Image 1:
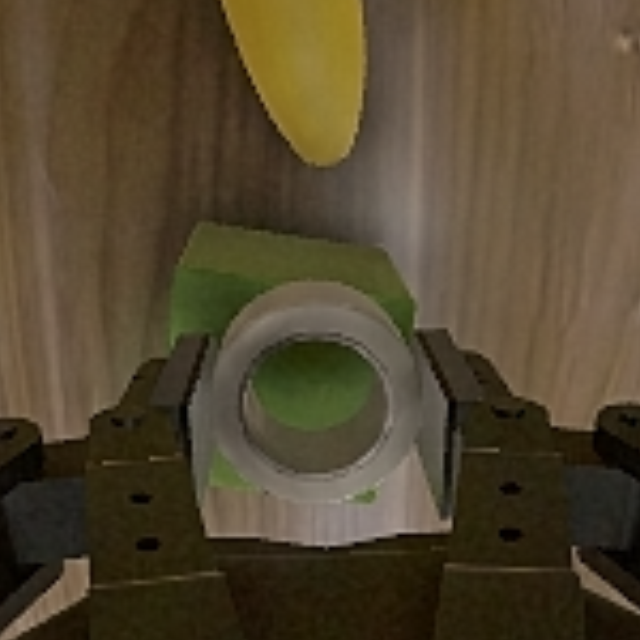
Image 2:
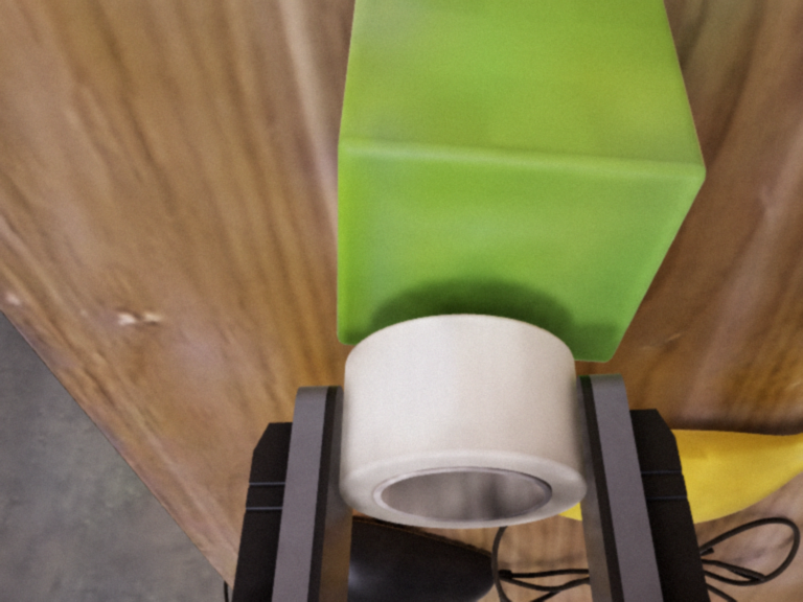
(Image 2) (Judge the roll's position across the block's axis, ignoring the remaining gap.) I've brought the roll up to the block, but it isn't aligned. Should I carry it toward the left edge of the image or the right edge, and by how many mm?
The right edge, 7 mm
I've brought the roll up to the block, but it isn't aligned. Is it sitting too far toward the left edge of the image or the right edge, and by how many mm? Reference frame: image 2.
The left edge, 7 mm
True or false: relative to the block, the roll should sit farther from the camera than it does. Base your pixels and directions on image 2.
False
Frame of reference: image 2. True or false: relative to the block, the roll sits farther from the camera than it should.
True
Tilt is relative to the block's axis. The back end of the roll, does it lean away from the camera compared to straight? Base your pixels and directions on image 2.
Yes
